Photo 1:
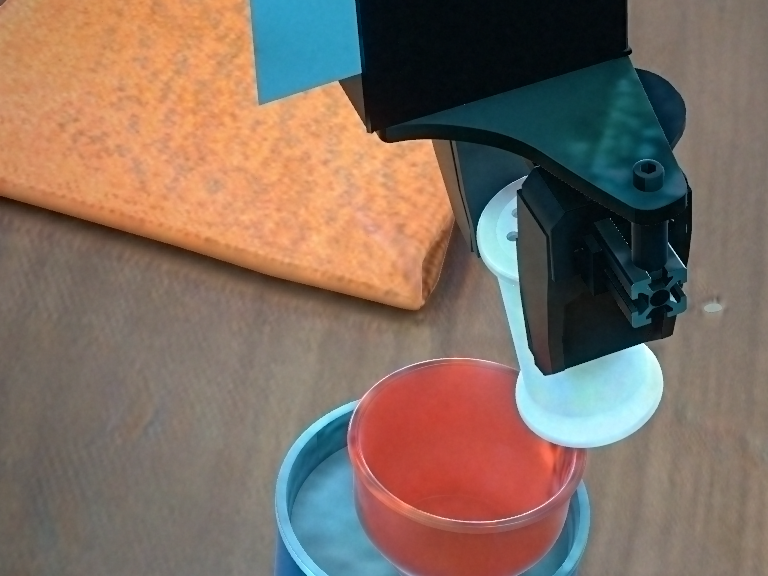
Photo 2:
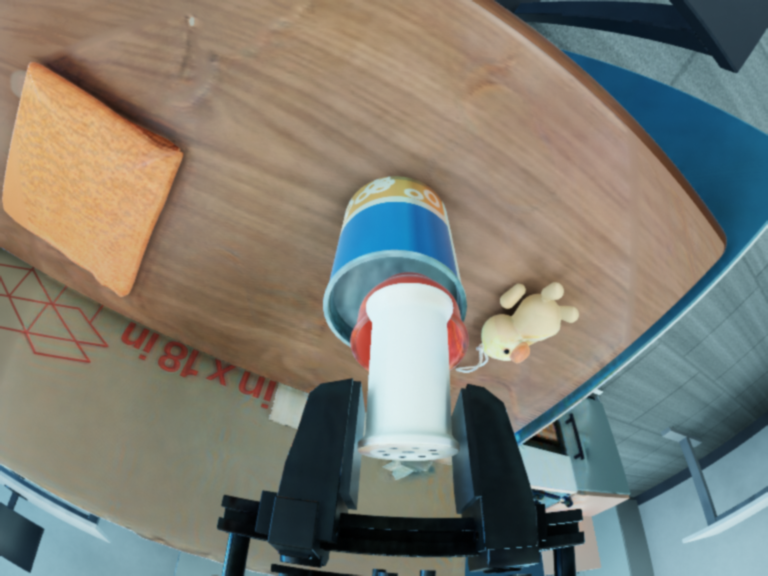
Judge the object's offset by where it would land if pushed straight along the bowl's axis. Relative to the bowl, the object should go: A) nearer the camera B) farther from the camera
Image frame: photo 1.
A

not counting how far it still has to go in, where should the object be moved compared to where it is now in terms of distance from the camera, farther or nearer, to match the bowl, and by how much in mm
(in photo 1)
nearer, 14 mm

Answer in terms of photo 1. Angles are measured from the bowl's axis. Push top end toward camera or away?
away

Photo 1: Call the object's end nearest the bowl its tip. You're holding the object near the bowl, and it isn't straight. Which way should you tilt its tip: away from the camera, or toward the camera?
toward

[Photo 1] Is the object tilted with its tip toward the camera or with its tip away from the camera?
It's tilted 8° with its tip away from the camera.

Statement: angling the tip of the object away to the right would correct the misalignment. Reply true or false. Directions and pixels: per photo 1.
false

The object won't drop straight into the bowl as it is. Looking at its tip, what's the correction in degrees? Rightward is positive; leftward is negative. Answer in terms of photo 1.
-14°

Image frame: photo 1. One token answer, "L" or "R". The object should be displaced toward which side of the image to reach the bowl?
L

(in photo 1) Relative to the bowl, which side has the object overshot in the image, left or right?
Right
